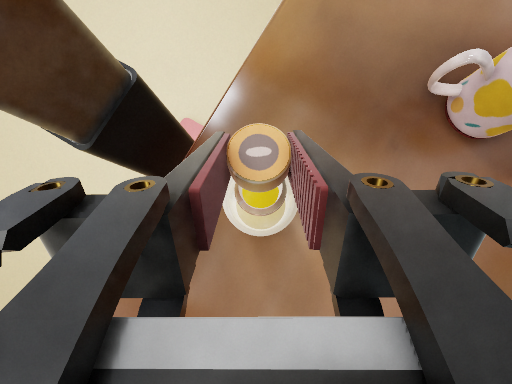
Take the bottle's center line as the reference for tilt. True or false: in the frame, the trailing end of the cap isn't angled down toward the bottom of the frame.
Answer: True
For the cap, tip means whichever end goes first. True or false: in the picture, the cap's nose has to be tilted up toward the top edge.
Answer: True
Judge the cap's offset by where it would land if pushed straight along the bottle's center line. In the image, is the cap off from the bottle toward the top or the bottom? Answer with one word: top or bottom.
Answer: top
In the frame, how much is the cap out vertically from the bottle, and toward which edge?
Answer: 10 mm, toward the top edge
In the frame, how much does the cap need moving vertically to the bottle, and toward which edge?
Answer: 10 mm, toward the bottom edge
